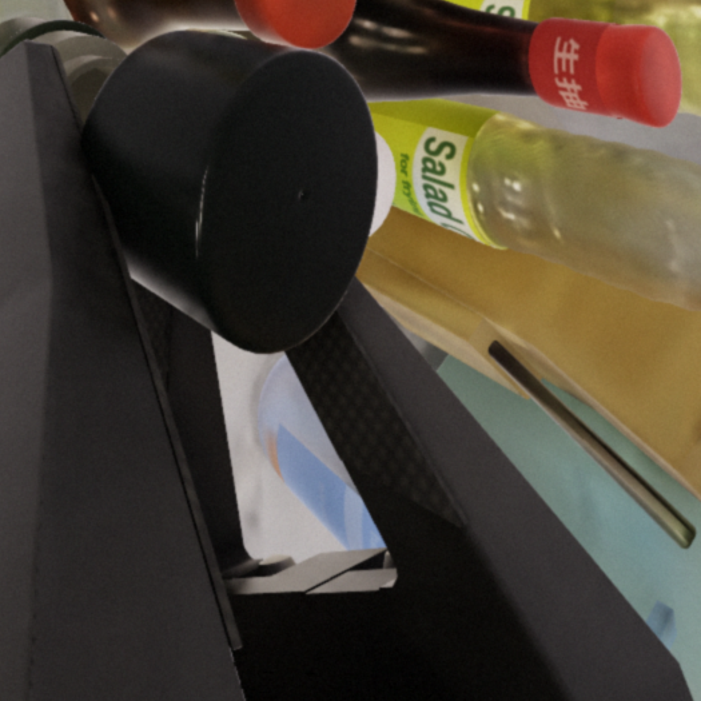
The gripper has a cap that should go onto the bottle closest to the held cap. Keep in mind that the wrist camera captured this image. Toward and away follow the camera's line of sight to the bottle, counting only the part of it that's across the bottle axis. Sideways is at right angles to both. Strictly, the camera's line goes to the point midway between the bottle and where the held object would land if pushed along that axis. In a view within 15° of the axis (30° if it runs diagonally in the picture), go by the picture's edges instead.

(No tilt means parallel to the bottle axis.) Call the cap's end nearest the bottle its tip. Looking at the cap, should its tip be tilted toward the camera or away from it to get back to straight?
away
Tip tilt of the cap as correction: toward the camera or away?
As correction, the tip should be tilted 10° away from the camera.
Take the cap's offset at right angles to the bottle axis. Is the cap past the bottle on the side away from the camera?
No
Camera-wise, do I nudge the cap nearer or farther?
farther
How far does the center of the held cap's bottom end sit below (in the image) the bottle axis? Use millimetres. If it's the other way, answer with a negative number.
-0.6
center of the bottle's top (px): [102, 116]
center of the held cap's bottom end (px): [173, 146]
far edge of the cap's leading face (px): [243, 181]
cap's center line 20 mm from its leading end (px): [288, 190]
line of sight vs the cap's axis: 43°
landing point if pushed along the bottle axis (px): [95, 109]
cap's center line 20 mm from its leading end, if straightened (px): [266, 190]
